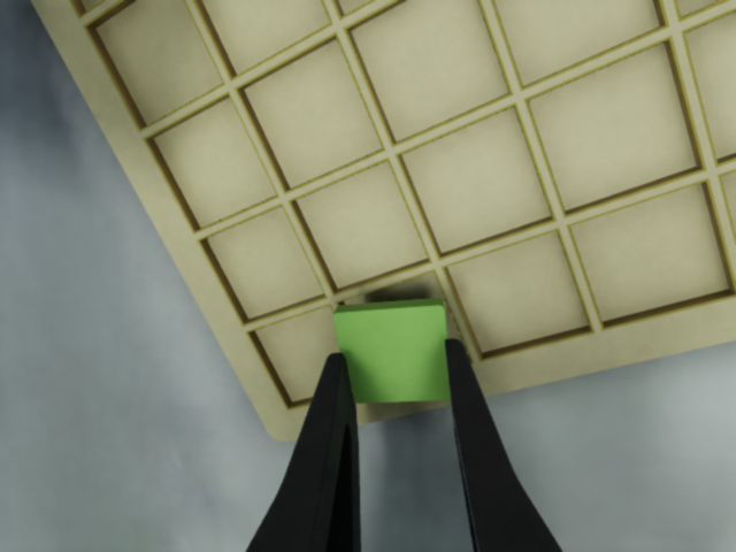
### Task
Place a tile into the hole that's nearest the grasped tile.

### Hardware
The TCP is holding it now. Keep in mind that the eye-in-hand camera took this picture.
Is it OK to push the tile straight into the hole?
No. Tilt the tile's rear end 7° to the left, pivoting on its leading end. Roll it 16° anticlockwise, as seen from its rear end. Shift the tile 1.8 mm further from the camera. Then guide it straight in.
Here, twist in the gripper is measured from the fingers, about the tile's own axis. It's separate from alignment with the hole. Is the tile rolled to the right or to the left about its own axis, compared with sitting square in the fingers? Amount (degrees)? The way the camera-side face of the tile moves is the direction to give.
0°
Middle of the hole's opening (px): [403, 332]
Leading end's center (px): [395, 348]
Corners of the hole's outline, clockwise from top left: [338, 303], [433, 271], [471, 362], [377, 386]
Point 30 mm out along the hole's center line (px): [377, 399]
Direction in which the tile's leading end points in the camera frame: [0.14, -0.40, 0.90]
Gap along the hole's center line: 11.8 mm
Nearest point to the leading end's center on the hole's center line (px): [394, 354]
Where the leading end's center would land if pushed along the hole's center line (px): [404, 326]
